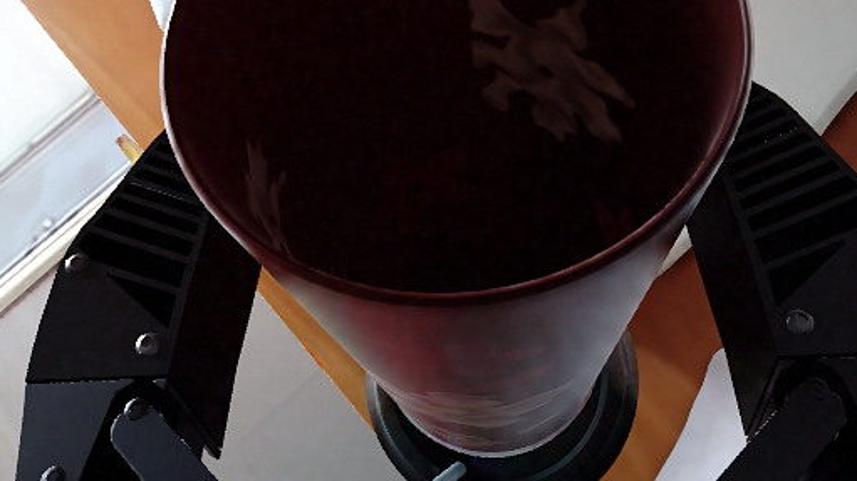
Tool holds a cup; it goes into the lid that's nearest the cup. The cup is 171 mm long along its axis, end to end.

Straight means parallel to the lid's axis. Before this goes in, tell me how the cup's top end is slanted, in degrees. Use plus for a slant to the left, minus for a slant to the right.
-4°
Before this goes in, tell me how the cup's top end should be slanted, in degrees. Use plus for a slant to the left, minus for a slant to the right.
+4°
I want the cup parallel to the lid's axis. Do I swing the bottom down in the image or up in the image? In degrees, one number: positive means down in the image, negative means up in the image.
-7
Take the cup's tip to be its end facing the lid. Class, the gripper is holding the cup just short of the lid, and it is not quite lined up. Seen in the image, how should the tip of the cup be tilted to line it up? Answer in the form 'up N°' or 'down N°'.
up 7°
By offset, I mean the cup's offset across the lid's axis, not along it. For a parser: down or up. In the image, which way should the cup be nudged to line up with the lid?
down
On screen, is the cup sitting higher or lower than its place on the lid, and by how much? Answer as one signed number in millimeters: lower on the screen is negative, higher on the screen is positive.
+4.1 mm
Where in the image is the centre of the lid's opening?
[496, 371]
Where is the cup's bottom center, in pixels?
[490, 352]
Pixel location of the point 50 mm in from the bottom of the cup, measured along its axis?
[484, 300]
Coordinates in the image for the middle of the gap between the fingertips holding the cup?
[464, 64]
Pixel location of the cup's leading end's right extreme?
[594, 351]
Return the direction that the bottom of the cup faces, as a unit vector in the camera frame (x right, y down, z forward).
[0.10, 0.45, 0.89]
